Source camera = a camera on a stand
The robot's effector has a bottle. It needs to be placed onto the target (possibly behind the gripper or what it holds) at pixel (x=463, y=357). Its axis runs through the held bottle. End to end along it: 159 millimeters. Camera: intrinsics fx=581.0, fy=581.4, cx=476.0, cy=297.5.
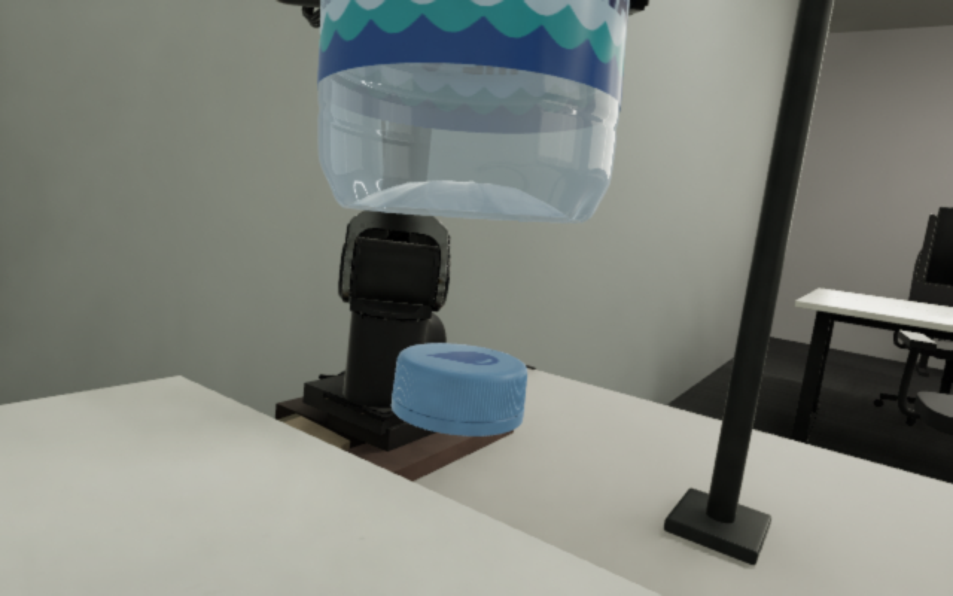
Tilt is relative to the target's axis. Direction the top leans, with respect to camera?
Away from the camera.
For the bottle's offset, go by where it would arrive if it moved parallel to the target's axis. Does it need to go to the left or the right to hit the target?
right
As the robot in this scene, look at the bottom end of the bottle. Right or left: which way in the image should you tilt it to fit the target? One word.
left
